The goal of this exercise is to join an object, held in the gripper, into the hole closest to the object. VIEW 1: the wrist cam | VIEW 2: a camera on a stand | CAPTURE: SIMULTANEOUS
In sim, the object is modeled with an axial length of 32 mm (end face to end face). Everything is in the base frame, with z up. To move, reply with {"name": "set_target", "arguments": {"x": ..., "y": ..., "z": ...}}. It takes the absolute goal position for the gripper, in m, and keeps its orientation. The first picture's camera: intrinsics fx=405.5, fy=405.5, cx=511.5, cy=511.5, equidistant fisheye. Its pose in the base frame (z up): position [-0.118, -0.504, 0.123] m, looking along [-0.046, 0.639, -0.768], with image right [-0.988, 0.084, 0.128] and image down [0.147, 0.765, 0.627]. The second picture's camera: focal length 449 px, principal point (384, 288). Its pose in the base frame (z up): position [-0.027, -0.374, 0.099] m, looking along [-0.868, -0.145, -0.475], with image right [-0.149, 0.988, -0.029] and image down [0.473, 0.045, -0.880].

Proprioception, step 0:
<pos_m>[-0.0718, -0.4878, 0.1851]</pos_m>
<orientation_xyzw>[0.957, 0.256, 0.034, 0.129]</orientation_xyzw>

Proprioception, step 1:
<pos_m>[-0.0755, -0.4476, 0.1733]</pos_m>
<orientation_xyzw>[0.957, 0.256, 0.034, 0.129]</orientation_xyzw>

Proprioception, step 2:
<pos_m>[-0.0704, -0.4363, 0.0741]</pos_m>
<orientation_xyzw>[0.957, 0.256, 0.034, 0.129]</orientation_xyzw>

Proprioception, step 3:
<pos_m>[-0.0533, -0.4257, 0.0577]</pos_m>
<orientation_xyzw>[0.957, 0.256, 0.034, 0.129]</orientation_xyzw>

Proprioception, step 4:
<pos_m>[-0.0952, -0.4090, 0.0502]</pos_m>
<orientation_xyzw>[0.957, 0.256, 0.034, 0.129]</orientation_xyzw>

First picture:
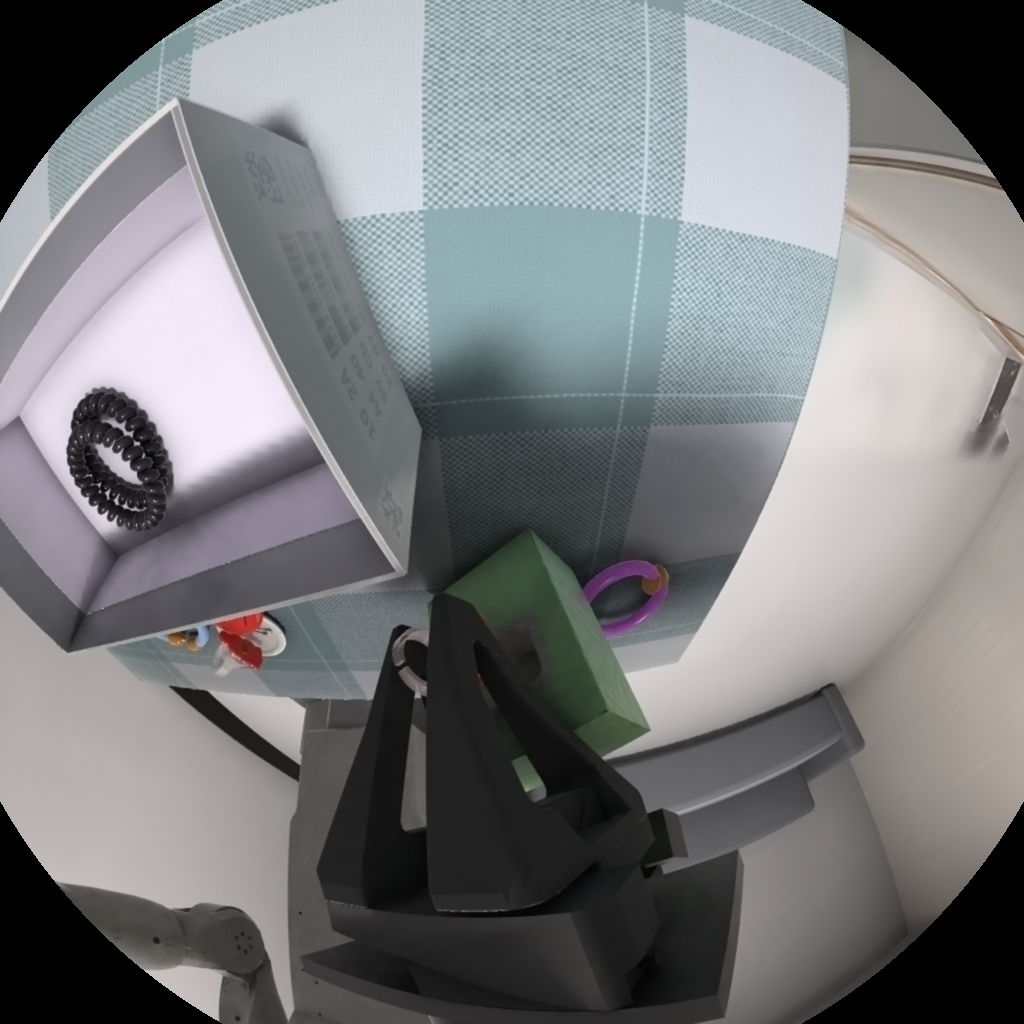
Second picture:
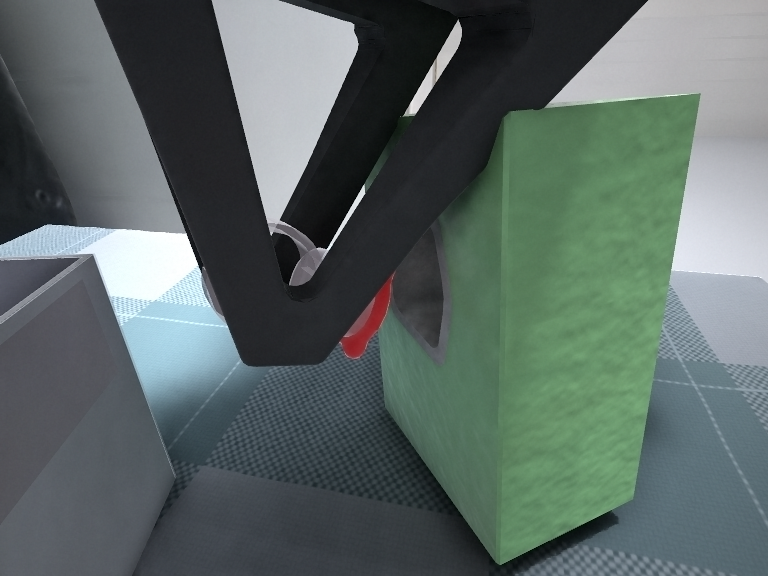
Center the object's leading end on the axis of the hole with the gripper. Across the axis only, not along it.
{"name": "set_target", "arguments": {"x": -0.0965, "y": -0.4098, "z": 0.0513}}
